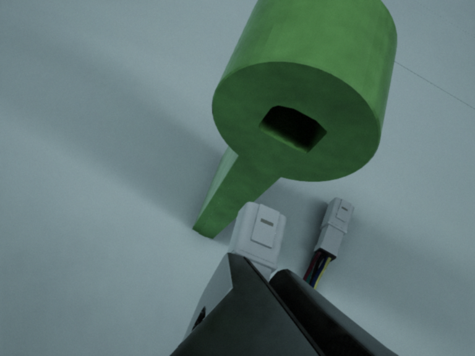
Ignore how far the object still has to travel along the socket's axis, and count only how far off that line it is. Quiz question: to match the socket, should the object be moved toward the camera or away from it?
Toward it
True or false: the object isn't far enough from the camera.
False
